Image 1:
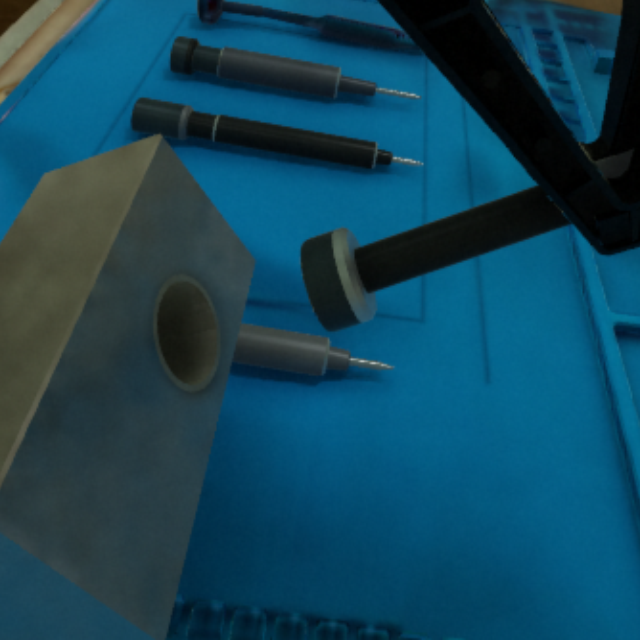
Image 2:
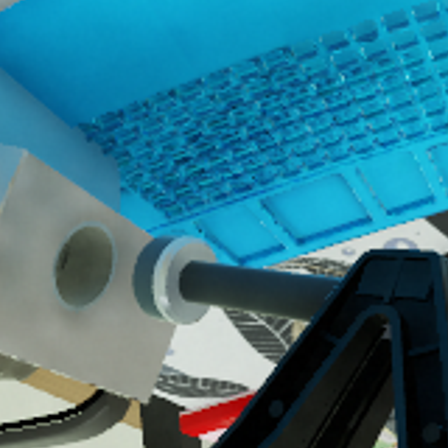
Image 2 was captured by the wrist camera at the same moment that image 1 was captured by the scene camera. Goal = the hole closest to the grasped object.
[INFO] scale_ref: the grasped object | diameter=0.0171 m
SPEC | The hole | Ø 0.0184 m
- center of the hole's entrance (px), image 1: (188, 331)
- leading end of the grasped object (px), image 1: (315, 287)
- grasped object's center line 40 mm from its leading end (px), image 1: (524, 214)
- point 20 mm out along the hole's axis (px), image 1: (285, 305)
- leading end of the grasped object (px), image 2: (161, 277)
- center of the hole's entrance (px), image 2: (85, 266)
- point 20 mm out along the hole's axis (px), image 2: (153, 288)
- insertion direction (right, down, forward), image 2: [-0.89, -0.24, 0.38]
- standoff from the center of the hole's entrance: 24 mm
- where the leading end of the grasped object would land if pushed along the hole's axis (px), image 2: (77, 250)
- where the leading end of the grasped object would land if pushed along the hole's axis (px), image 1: (201, 318)
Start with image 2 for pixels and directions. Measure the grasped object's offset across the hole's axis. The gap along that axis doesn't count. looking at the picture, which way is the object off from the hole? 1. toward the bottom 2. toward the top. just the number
2
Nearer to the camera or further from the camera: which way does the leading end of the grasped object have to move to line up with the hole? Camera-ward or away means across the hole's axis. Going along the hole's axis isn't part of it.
further
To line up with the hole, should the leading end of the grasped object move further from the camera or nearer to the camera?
further
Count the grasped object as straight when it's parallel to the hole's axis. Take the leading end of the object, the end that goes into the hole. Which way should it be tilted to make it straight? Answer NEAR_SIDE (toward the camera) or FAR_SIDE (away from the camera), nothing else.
NEAR_SIDE
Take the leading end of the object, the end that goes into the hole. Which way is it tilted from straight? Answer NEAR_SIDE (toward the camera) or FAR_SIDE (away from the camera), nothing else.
FAR_SIDE
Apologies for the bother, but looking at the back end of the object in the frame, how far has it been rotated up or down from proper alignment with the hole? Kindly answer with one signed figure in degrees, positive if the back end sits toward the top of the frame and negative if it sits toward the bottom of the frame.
+6.1°
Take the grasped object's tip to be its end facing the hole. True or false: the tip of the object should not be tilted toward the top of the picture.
False
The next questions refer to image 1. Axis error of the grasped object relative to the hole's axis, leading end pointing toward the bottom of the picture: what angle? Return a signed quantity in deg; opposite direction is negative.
+3.6
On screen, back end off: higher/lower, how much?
Higher, 3.6°
